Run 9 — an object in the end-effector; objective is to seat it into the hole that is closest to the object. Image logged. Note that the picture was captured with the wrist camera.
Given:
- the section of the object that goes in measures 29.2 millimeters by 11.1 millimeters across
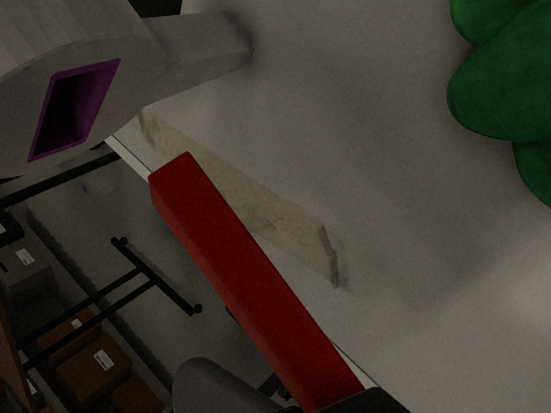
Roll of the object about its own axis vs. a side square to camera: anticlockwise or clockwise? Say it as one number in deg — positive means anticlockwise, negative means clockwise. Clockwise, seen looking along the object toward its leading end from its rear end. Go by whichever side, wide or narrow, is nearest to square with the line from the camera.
-7.8

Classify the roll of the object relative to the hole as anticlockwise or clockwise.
Anticlockwise

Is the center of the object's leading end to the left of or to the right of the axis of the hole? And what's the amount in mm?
10.1 mm right

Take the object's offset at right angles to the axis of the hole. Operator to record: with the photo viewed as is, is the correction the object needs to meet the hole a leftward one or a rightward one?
Leftward

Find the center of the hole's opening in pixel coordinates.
[71, 114]

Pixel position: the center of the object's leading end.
[167, 178]

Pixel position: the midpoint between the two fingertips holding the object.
[343, 409]

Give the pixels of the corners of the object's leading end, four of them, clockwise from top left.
[145, 176], [188, 148], [184, 180], [151, 202]

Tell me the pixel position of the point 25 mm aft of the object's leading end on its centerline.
[227, 260]

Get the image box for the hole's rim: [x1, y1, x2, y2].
[32, 65, 114, 157]

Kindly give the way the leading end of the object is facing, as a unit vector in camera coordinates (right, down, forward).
[-0.60, -0.80, 0.04]

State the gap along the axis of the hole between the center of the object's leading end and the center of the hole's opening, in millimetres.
26.6

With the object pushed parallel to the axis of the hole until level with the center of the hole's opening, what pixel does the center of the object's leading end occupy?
[106, 92]

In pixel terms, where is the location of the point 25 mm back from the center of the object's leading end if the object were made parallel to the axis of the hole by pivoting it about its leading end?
[226, 261]
